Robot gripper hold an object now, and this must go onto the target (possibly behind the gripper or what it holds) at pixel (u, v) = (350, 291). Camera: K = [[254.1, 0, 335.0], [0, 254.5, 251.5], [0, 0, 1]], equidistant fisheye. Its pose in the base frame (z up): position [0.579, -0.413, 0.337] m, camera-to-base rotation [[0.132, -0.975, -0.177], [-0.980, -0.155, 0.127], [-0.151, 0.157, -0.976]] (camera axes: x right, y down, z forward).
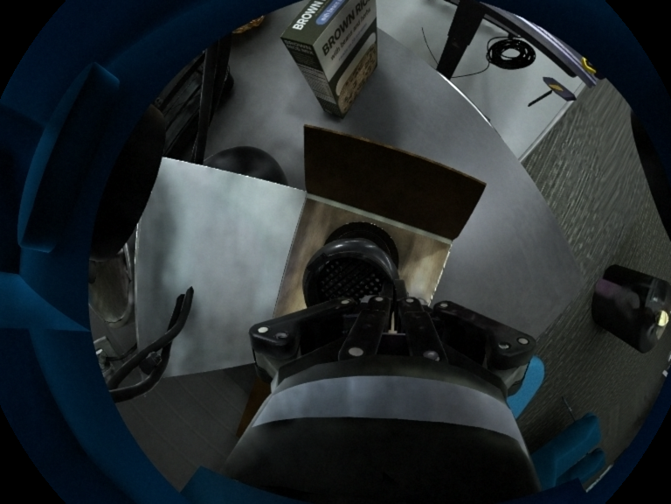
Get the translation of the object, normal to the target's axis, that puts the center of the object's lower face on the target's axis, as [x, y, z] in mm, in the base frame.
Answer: [-6.2, 2.5, 0.0]

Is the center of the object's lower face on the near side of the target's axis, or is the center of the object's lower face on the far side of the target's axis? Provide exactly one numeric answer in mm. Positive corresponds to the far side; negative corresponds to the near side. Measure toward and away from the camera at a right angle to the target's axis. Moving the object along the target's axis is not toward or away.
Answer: -6.5

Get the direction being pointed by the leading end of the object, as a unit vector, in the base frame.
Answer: [0.15, -0.18, -0.97]

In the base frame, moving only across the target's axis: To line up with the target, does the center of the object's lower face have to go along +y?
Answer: Yes

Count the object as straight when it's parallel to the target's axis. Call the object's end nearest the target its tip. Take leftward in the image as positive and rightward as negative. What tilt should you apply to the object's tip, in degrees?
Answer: 9°

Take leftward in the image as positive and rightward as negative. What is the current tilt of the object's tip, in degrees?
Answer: -9°

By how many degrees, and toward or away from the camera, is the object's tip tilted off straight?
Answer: 10 degrees, toward the camera.

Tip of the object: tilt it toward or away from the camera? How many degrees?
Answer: Away, 10°

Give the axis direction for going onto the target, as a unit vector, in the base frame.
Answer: [0.00, 0.00, -1.00]

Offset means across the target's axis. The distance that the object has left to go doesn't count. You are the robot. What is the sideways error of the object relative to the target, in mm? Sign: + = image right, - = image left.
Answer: +1.7 mm
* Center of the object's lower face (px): (353, 289)
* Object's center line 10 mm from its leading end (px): (349, 294)
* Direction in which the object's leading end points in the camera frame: [0.35, -0.27, 0.90]

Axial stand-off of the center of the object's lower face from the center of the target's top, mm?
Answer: Hard to tell from this far: about 3 to 25 mm. A closer look would help.
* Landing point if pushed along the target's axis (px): (354, 284)
